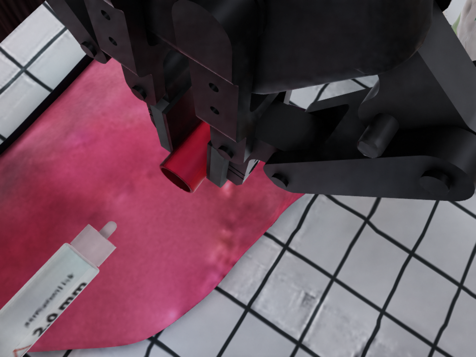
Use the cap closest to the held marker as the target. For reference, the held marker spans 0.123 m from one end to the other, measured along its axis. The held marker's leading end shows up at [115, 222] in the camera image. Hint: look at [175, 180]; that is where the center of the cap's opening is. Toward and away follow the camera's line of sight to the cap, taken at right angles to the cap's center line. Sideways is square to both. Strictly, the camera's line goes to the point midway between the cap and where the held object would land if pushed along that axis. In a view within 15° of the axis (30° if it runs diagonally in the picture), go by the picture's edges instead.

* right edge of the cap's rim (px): [190, 191]
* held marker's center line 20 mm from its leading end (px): [72, 267]
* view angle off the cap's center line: 78°
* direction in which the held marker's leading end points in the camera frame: [0.62, -0.73, 0.28]
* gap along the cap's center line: 26 mm
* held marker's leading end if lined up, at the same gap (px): [130, 234]
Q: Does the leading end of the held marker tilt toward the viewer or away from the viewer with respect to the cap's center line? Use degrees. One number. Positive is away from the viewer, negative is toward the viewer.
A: -2
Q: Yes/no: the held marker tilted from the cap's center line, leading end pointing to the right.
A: yes
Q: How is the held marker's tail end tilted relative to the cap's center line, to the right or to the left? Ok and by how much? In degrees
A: 3° left
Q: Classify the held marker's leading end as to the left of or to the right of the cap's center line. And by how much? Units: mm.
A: 7 mm left
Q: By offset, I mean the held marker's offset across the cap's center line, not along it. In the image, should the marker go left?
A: No
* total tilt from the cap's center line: 3°
